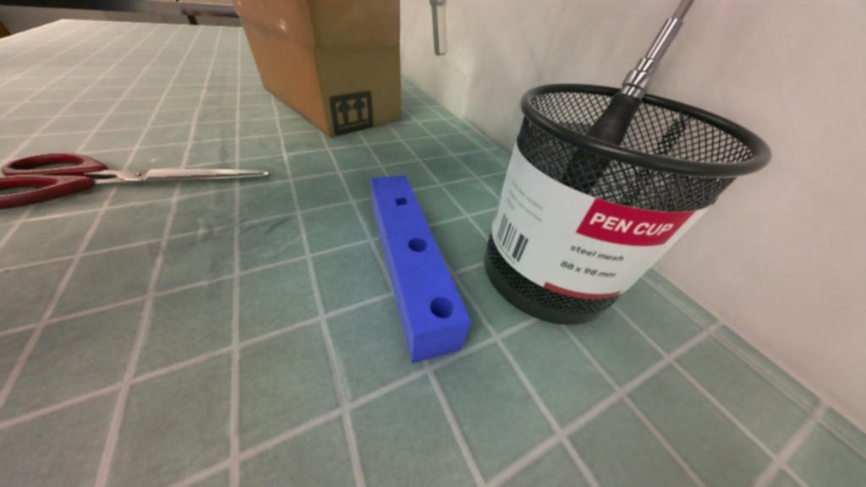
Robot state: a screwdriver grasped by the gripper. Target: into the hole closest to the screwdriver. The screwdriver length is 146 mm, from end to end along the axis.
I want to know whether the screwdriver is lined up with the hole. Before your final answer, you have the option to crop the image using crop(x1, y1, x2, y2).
crop(210, 0, 540, 330)
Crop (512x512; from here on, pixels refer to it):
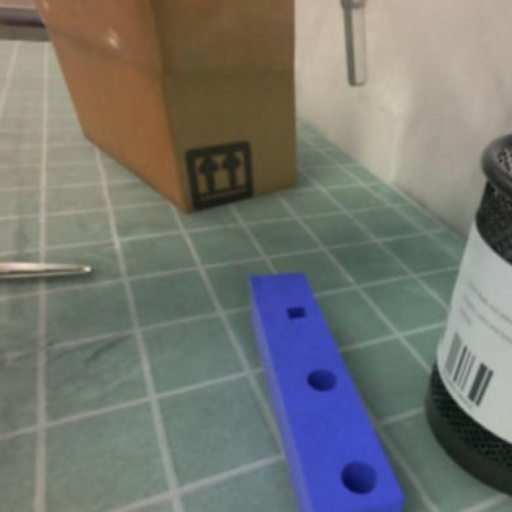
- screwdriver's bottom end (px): (357, 85)
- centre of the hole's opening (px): (322, 380)
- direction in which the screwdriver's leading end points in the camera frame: [0.07, 0.79, 0.61]
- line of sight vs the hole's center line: 46 degrees
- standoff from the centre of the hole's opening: 84.9 mm
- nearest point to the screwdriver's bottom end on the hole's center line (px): (342, 87)
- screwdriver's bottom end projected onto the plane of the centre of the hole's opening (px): (331, 373)
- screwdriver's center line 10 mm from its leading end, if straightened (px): (363, 25)
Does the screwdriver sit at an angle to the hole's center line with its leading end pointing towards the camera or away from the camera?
towards
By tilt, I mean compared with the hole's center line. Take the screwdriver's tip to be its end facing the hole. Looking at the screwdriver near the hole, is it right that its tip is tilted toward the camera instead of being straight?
Yes
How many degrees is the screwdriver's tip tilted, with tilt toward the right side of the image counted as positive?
9°
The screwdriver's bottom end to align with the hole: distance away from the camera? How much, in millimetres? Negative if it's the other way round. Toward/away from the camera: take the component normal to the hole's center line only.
-3.7
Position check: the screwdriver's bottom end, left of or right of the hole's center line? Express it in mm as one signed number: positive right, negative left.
3.1
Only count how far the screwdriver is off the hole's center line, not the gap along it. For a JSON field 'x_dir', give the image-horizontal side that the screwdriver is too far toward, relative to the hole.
right
